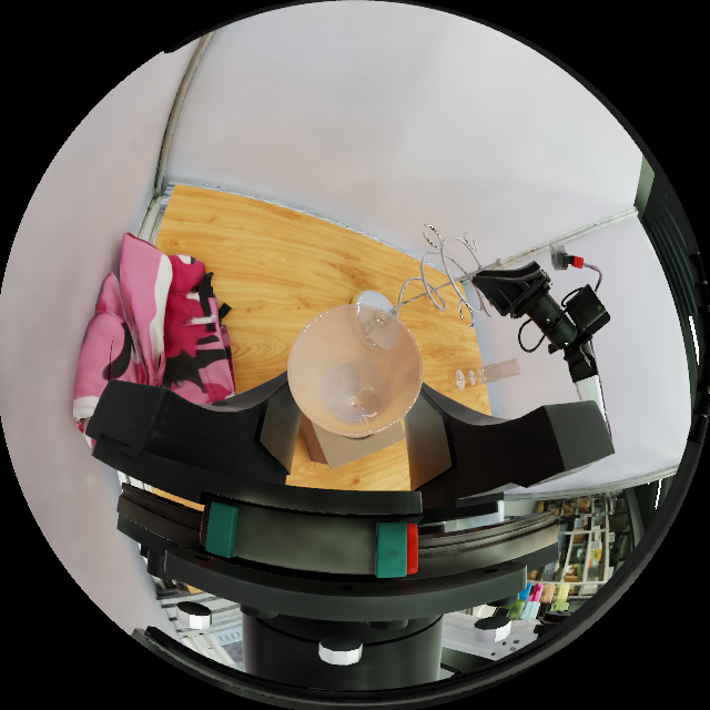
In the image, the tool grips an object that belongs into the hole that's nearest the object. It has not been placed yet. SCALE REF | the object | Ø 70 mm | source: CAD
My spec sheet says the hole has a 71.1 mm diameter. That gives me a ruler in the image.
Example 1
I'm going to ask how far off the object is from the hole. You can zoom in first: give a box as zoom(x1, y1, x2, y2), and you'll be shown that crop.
zoom(290, 350, 410, 470)
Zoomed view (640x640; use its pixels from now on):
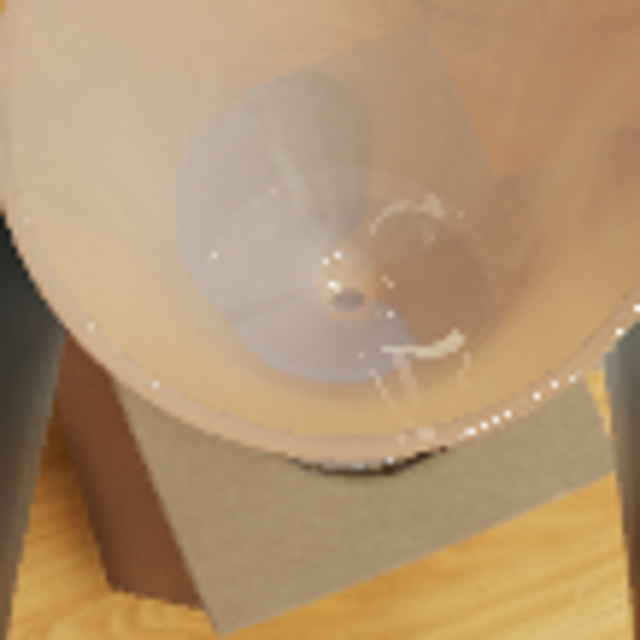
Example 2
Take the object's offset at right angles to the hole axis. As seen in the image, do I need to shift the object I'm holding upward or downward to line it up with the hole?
downward
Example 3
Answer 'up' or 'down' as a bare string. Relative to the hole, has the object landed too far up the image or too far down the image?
up
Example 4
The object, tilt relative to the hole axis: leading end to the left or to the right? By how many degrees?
0.4° right
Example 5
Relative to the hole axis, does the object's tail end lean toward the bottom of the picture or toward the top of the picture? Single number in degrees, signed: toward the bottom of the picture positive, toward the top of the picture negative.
-0.2
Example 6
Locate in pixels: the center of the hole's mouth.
[357, 336]
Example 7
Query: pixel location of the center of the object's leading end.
[348, 316]
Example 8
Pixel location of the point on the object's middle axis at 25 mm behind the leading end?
[348, 306]
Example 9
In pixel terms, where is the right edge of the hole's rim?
[500, 335]
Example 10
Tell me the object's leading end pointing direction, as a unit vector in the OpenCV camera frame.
[0.00, 0.30, 0.96]
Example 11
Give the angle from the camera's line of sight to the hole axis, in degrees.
3.6
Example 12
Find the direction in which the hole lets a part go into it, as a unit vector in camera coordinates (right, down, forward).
[0.00, 0.29, 0.96]
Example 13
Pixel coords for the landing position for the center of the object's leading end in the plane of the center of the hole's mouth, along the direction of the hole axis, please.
[348, 324]
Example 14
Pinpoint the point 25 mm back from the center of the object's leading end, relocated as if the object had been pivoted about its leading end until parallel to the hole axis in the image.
[349, 307]
